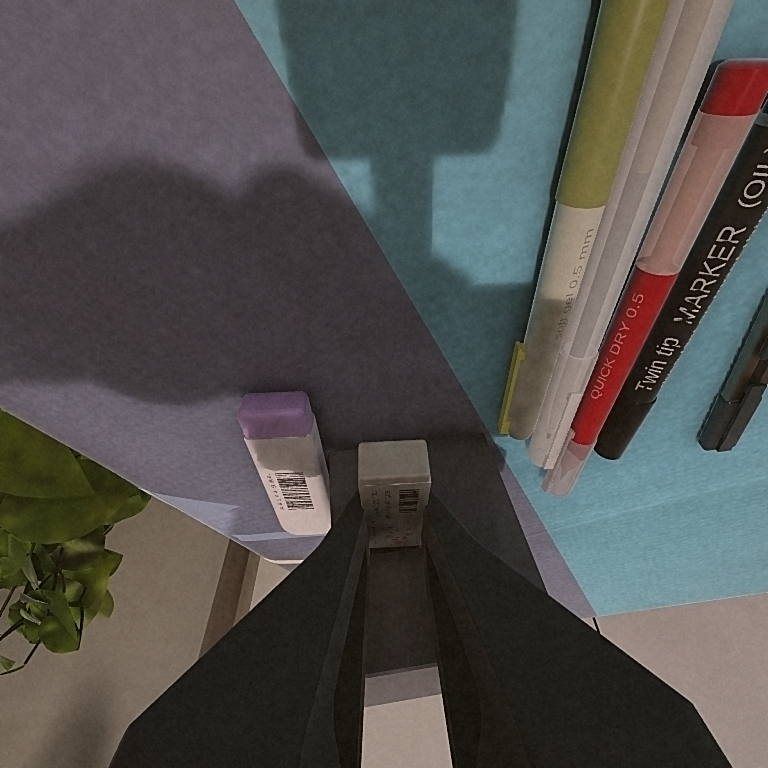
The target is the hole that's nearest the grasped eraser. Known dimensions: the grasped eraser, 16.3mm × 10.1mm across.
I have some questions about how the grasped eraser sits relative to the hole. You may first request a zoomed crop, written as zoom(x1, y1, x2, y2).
zoom(280, 420, 530, 670)
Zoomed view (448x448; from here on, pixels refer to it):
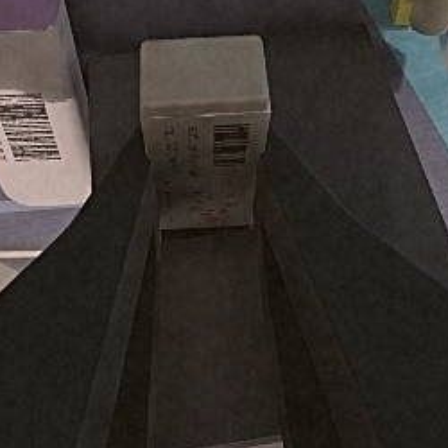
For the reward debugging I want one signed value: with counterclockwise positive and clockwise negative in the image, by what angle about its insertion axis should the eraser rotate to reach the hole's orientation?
5°
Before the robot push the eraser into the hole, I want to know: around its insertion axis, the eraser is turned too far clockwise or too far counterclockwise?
Too far clockwise
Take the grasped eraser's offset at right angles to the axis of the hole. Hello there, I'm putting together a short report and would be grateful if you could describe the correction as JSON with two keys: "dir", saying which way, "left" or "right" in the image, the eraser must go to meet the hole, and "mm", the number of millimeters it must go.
{"dir": "right", "mm": 1}
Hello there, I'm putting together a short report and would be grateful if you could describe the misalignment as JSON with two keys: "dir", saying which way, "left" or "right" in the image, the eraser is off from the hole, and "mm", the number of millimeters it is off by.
{"dir": "left", "mm": 1}
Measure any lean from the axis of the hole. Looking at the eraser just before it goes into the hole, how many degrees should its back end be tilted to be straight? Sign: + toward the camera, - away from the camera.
-8°
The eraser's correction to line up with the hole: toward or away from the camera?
Away
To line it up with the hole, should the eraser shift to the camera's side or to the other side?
the other side
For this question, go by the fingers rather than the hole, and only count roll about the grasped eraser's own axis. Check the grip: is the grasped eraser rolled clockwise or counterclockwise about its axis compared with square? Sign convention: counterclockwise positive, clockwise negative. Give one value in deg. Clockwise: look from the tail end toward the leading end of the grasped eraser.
1
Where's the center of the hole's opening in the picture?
(207, 199)
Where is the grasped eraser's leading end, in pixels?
(203, 201)
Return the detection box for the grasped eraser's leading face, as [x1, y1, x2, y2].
[159, 173, 249, 231]
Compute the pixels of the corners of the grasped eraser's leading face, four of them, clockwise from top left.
(159, 178), (244, 173), (249, 226), (161, 231)
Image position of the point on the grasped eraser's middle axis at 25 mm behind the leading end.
(203, 148)
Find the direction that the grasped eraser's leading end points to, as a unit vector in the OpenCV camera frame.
[0.02, 0.62, 0.79]
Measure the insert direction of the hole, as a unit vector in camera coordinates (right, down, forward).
[0.03, 0.72, 0.70]
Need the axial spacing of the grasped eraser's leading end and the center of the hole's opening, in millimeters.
3 mm
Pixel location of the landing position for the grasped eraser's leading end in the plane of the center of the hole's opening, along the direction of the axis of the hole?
(203, 210)
